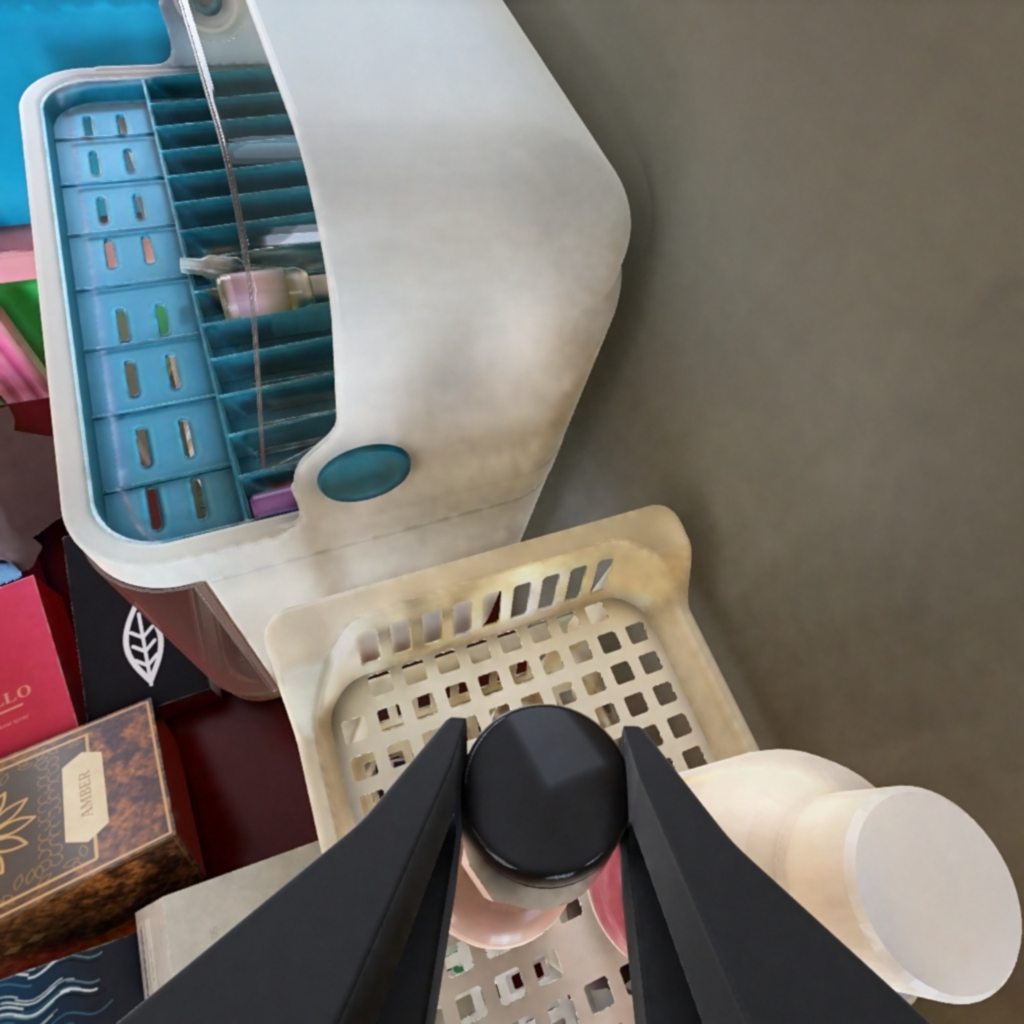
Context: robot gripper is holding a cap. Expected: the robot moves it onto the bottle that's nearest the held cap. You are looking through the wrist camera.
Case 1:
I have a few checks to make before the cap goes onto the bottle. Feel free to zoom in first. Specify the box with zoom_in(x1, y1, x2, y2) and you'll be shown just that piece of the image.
zoom_in(400, 660, 670, 930)
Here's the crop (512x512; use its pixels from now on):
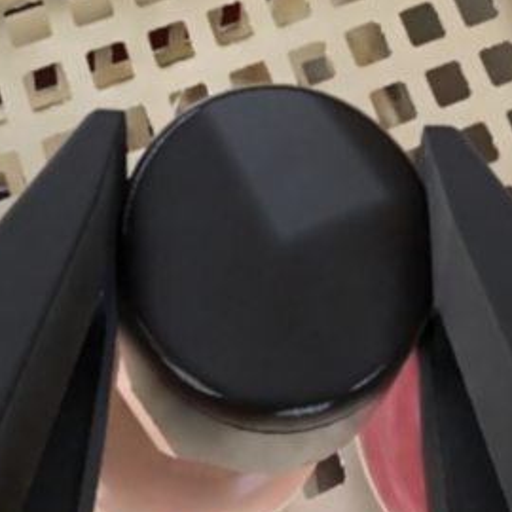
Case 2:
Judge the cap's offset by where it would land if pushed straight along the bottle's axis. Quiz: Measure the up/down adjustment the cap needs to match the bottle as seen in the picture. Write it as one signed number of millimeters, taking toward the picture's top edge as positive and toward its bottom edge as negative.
-4.0 mm
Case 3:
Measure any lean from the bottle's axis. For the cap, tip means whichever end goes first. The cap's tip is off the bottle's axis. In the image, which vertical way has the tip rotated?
Down
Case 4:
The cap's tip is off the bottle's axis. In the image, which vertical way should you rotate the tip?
Up
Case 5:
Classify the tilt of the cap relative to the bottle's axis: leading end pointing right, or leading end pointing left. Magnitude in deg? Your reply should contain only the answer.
10° right
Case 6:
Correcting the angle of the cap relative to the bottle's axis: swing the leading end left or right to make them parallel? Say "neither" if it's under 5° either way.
Left
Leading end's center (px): (259, 307)
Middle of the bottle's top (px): (225, 357)
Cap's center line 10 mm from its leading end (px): (262, 273)
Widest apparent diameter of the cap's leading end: 309 px
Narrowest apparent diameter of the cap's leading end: 286 px
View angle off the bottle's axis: 10°
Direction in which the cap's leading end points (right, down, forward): [0.01, 0.66, 0.75]
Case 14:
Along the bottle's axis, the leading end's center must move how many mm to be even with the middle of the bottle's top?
Unclear from nearly end-on: about 16 to 32 mm. A look from the side would help.
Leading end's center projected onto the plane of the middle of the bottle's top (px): (209, 318)
